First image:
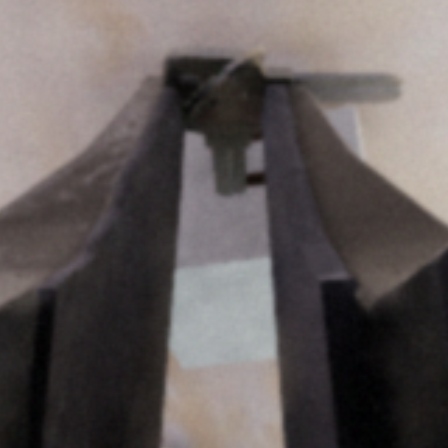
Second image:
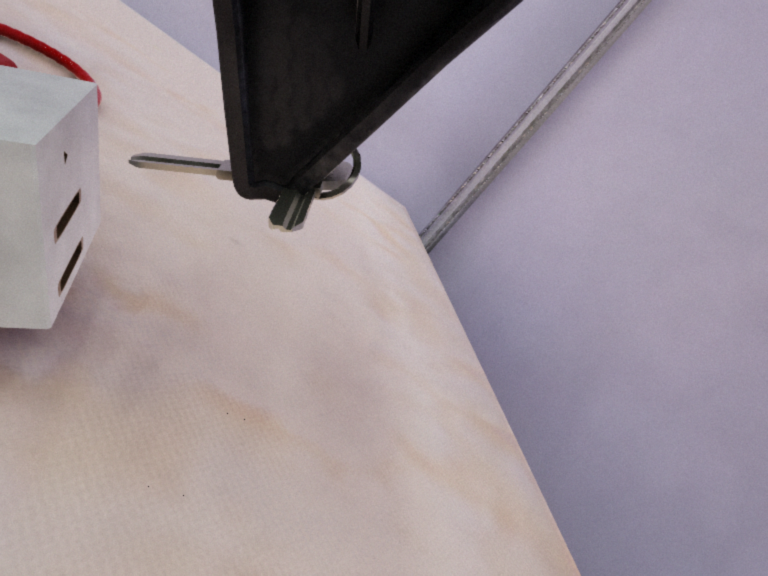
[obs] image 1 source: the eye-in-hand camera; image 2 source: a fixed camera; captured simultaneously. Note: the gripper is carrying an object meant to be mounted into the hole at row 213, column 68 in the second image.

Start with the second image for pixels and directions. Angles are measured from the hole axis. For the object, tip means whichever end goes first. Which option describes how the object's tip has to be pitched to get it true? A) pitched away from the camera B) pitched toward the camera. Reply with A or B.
B
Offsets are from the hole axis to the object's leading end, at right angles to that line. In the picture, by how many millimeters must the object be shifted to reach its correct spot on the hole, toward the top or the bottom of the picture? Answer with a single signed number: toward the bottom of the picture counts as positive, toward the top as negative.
+12 mm
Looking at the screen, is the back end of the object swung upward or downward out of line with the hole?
upward
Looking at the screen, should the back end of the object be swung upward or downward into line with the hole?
downward
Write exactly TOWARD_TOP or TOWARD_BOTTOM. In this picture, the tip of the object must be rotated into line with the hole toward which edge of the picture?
TOWARD_TOP
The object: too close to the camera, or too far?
Too far
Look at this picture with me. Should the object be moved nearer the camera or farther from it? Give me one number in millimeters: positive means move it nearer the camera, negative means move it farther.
+3 mm
